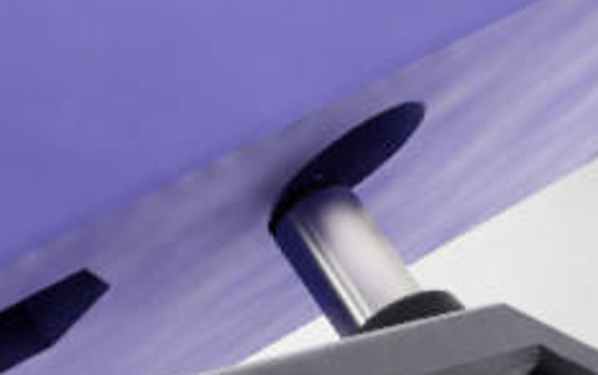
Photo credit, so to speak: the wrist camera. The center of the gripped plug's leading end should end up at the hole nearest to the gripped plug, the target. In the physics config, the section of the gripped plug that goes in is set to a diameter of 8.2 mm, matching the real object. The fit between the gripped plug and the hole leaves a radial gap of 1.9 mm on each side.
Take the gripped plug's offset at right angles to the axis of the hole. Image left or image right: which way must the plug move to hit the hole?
Image right
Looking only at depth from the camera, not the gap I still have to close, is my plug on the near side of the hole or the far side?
It's on the near side.
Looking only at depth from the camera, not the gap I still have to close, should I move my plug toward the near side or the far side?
Toward the far side.
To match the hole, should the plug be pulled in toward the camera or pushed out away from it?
Pushed out
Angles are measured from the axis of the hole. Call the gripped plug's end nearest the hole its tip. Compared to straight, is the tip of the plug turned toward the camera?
No
